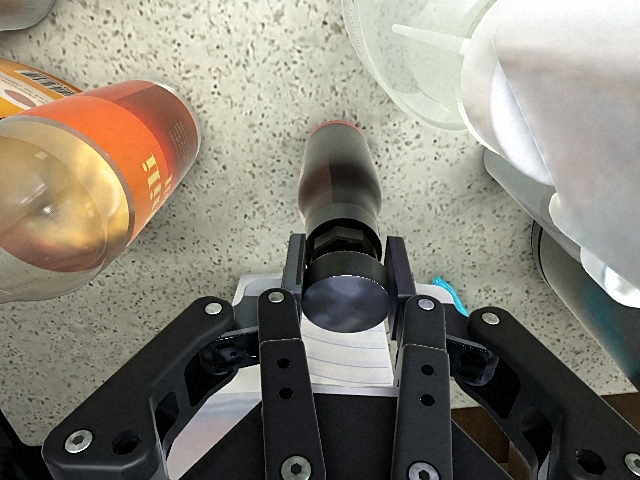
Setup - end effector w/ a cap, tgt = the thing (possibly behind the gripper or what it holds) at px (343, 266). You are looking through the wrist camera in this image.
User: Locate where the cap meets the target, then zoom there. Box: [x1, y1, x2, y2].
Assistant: [270, 220, 400, 350]
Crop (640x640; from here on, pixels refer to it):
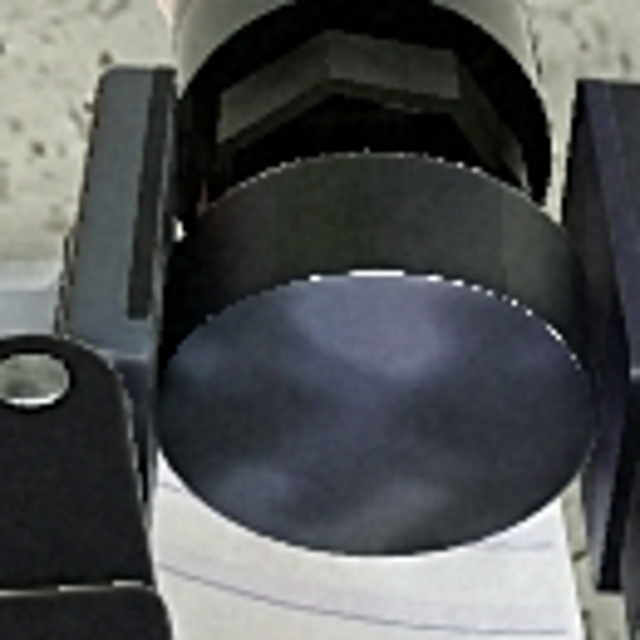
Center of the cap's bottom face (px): [373, 300]
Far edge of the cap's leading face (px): [385, 436]
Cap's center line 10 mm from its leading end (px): [373, 402]
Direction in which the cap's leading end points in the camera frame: [0.04, -0.67, 0.74]
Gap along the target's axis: 11 mm
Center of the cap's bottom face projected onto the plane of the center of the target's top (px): [368, 226]

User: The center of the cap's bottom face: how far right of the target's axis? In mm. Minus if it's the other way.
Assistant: 1

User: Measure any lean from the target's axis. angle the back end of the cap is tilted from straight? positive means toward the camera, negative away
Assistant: -15.0°

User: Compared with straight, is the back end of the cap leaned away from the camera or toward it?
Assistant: Away from the camera
